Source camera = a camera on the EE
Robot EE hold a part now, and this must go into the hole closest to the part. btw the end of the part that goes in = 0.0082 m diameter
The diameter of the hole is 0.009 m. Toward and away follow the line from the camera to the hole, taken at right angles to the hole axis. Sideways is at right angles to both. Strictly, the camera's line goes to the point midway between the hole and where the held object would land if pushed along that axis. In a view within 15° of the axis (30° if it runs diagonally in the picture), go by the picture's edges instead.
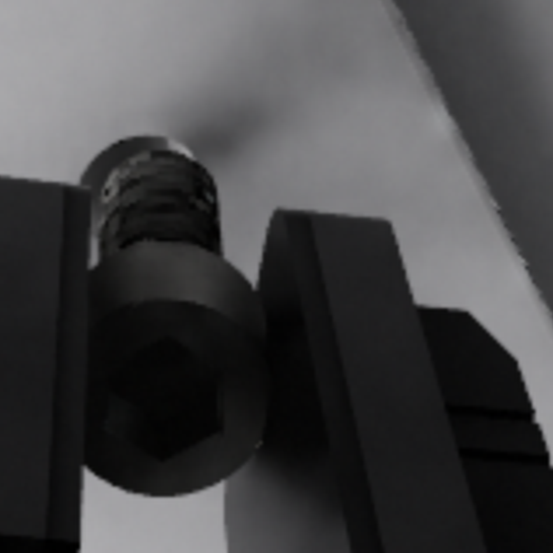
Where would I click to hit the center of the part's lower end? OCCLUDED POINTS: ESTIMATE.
(159, 201)

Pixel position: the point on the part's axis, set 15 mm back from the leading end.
(162, 297)

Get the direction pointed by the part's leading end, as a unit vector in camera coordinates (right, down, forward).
[-0.05, -0.22, 0.97]

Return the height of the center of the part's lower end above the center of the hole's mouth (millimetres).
6

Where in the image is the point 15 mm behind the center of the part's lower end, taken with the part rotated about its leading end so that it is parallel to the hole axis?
(217, 322)

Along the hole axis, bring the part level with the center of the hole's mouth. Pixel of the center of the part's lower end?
(139, 158)

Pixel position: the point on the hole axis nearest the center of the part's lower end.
(159, 235)

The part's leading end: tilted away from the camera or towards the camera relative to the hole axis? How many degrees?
13 degrees away

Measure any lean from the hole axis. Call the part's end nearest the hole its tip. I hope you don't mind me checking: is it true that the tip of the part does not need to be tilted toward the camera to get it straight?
No

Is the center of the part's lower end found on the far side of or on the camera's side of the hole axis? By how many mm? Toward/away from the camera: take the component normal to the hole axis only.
3 mm to the camera's side

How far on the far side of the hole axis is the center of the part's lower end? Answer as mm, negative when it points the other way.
-3

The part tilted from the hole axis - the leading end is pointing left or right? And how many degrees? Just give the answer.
9 degrees right

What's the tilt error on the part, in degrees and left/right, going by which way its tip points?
9° right
